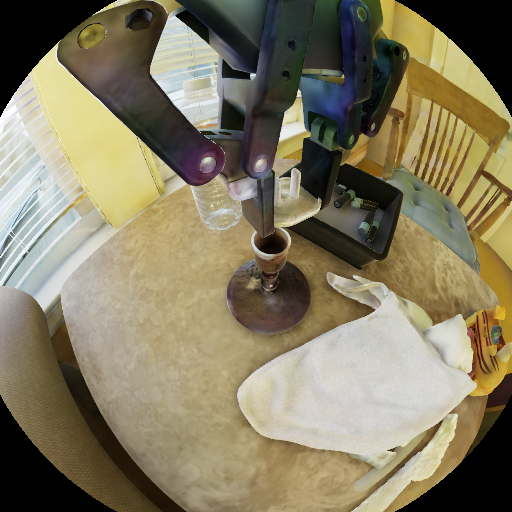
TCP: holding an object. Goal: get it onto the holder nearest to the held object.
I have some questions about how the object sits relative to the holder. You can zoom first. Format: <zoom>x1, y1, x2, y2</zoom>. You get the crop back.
<zoom>230, 150, 380, 300</zoom>
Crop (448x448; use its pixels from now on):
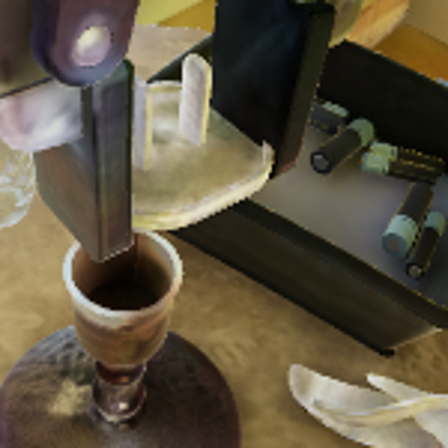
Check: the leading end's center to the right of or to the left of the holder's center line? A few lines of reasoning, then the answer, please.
Leading end at (164, 154), holder at (123, 268)
Gap along the axis ≈ 42.2 mm
Pushed straight on, it lands at (151, 291)
Its miss has a component of 29.6 px to the right
Scale that way ≈ 4.12 px/mm
Offset = 29.6 / 4.12 = 7.2 mm
Final answer: right
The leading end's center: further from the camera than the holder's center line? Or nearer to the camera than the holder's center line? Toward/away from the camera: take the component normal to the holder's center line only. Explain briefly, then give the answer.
Leading end at (164, 154), holder at (123, 268)
Gap along the axis ≈ 42.2 mm
Pushed straight on, it lands at (151, 291)
Its miss has a component of 20.5 px nearer to the camera
Scale that way ≈ 3.22 px/mm
Offset = 20.5 / 3.22 = 6.4 mm
Final answer: nearer
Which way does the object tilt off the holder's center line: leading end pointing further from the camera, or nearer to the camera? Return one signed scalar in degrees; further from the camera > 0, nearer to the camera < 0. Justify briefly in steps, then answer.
Leading end at (164, 154)
10 mm back along its center line: (167, 111)
If it were straight, that would be at (168, 110)
The difference has a component of 0.5 px nearer to the camera
At about 3.22 px/mm, that's 0.5 / 3.22 = 0.2 mm
Its tail end leans asin(0.2 / 10) = 1° that way, so its leading end points further from the camera
Final answer: 1
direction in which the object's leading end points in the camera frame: [0.05, 0.56, 0.83]
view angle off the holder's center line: 40°
